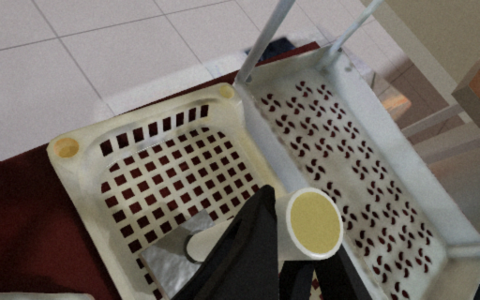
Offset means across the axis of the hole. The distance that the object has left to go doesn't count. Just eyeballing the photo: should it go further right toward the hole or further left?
It should go further right.
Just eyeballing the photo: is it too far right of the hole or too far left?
It's too far left.
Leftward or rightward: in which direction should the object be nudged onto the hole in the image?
Rightward
